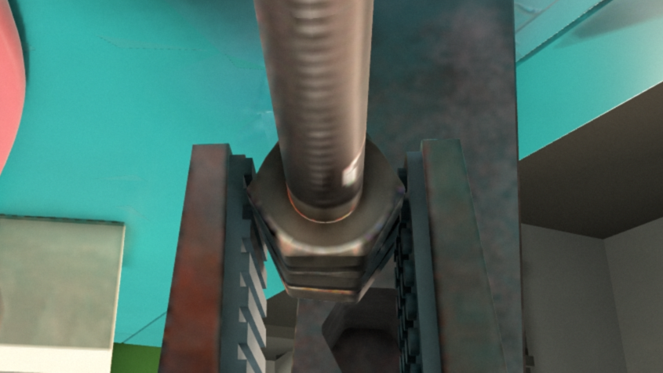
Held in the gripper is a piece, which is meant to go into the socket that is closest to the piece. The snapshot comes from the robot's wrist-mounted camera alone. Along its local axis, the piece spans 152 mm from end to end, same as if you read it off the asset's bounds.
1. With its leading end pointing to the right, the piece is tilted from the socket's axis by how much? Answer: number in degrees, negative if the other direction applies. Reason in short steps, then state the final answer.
Leading end at (328, 246)
50 mm back along its center line: (318, 70)
If it were straight, that would be at (321, 64)
The difference has a component of 4.1 px to the left
At about 11.52 px/mm, that's 4.1 / 11.52 = 0.4 mm
Its back end leans asin(0.4 / 50) = 0° that way
Answer: 0

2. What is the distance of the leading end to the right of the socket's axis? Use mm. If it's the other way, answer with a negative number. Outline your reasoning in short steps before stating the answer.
Leading end at (328, 246), socket at (372, 331)
Gap along the axis ≈ 49.5 mm
Pushed straight in, it lands at (331, 322)
Its miss has a component of 40.4 px to the left
Scale that way ≈ 4.93 px/mm
Offset = 40.4 / 4.93 = 8.2 mm
Answer: -8.2

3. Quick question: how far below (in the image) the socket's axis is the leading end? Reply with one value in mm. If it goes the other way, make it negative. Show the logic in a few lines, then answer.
Leading end at (328, 246), socket at (372, 331)
Gap along the axis ≈ 49.5 mm
Pushed straight in, it lands at (331, 322)
Its miss has a component of 9.9 px toward the top of the picture
Scale that way ≈ 4.93 px/mm
Offset = 9.9 / 4.93 = 2.0 mm
Answer: -2.0

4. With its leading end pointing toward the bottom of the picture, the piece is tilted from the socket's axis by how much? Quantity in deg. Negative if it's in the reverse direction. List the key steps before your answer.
Leading end at (328, 246)
50 mm back along its center line: (318, 70)
If it were straight, that would be at (321, 64)
The difference has a component of 5.2 px toward the bottom of the picture
At about 9.84 px/mm, that's 5.2 / 9.84 = 0.5 mm
Its back end leans asin(0.5 / 50) = 1° that way, so its leading end points toward the top of the picture
Answer: -1
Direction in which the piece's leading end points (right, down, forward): [0.09, 0.42, 0.90]
